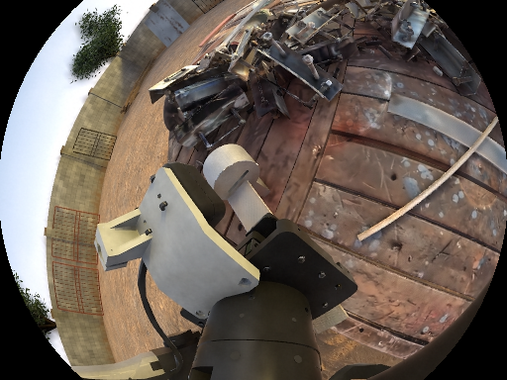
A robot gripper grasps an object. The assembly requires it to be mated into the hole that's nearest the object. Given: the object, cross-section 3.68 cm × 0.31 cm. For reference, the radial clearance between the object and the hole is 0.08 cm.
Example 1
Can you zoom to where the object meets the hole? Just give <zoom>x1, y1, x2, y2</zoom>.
<zoom>190, 150, 290, 250</zoom>
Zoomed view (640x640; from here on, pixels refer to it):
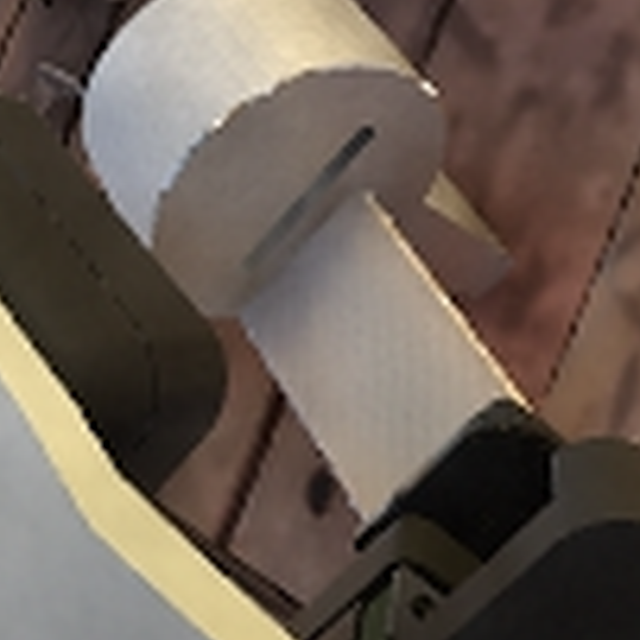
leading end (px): (299, 253)
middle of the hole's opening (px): (305, 202)
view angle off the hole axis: 53 deg
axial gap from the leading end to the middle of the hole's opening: 1.8 mm
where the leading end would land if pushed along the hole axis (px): (295, 247)
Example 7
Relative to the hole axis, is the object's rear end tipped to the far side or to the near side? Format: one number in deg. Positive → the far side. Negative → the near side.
1
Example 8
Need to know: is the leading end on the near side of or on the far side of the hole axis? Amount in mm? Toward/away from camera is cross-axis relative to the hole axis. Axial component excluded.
far side, 10.3 mm
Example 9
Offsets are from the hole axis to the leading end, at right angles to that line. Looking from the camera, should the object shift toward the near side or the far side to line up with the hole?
Near side
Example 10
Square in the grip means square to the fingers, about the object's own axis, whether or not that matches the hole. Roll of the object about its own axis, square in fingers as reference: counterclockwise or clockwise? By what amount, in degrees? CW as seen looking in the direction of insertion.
clockwise, 1 deg
